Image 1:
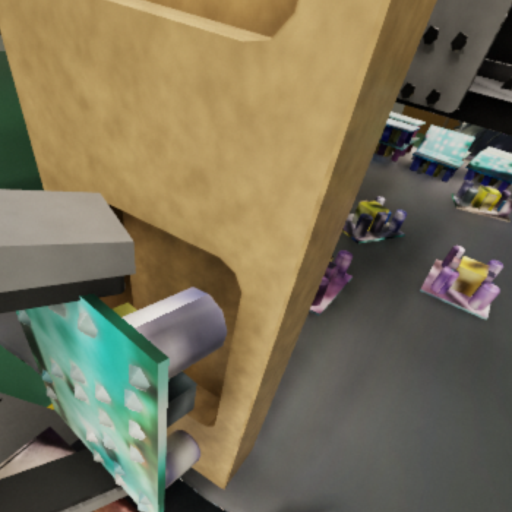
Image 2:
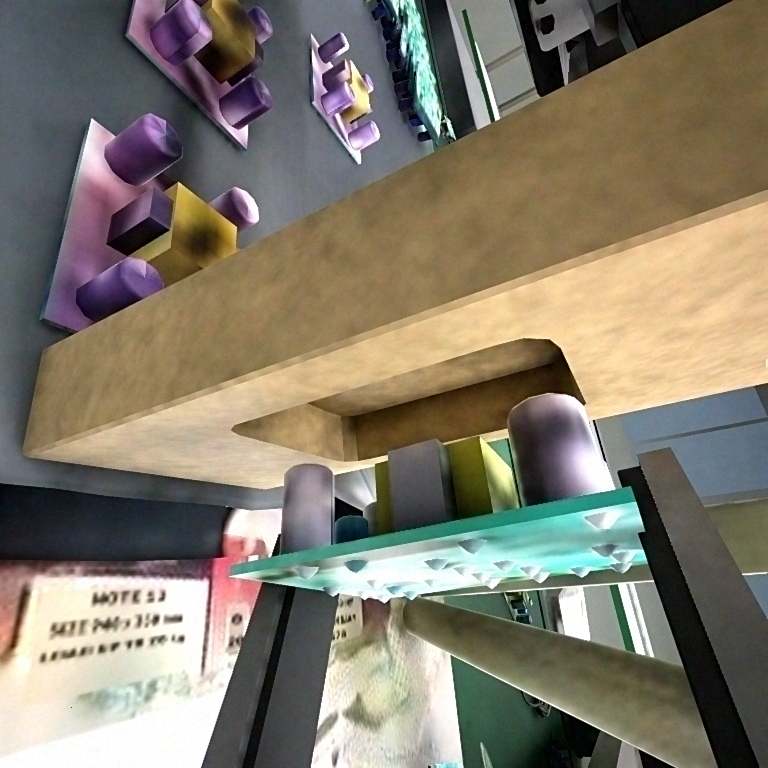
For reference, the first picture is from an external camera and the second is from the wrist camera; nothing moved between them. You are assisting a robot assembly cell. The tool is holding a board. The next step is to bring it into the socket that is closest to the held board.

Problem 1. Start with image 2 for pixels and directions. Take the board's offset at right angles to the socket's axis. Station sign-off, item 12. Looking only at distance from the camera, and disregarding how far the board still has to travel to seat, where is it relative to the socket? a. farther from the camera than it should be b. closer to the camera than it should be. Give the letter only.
a
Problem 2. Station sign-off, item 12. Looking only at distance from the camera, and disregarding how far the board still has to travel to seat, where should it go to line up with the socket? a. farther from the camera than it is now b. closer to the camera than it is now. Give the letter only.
b
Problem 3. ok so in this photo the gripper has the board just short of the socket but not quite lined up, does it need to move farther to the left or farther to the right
farther to the left
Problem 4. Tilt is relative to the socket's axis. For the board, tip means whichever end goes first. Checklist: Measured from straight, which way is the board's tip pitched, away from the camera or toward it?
The tip is pitched 9.9° away from the camera.
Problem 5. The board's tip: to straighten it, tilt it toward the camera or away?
Toward, by 9.9°.
